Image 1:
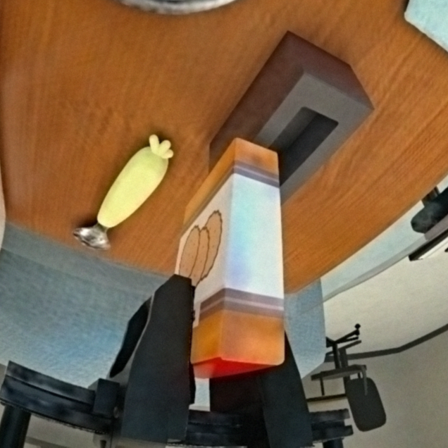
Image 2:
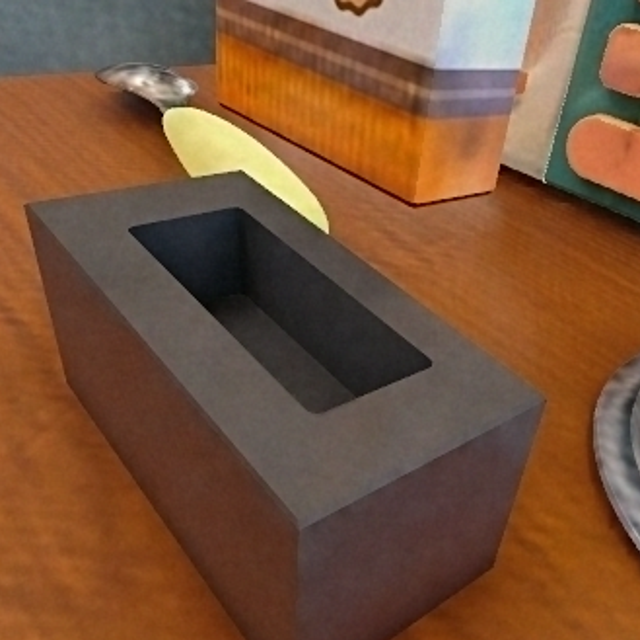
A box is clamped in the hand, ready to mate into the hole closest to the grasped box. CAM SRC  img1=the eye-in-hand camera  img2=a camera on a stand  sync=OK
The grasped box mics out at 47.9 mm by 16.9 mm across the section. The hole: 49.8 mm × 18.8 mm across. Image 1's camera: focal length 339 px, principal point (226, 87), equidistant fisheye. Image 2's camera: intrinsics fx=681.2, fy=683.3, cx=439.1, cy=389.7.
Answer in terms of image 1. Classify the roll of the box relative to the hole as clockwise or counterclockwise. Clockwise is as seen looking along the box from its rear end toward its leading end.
counterclockwise

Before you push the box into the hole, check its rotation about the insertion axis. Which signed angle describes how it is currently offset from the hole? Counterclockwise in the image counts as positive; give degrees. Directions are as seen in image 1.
+3°

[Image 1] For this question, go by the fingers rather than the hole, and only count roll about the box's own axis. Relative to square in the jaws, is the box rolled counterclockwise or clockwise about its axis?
counterclockwise

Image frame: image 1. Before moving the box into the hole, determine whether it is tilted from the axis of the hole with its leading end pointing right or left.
right
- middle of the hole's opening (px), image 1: (286, 155)
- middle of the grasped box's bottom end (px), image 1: (227, 181)
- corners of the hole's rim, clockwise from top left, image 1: (303, 105), (340, 122), (271, 194), (237, 183)
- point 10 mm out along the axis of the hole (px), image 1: (289, 173)
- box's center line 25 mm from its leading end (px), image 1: (223, 236)
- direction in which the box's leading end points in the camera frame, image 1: [0.07, -0.56, 0.82]
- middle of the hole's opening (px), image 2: (268, 290)
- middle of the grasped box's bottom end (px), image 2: (346, 149)
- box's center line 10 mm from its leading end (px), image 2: (352, 80)
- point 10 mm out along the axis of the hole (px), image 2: (268, 224)
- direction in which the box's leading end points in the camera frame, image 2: [-0.17, 0.81, 0.56]
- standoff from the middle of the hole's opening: 12.5 mm
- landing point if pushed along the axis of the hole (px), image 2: (341, 224)
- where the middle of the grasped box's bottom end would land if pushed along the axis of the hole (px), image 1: (227, 158)

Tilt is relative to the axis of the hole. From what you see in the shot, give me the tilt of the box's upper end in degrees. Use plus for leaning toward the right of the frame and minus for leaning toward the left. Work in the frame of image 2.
2°

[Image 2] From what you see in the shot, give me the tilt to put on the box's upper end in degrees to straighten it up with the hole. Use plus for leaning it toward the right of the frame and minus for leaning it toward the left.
-2°

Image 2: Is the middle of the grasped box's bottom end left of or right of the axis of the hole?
right

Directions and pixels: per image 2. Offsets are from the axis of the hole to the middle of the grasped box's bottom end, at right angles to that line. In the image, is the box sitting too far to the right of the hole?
Yes
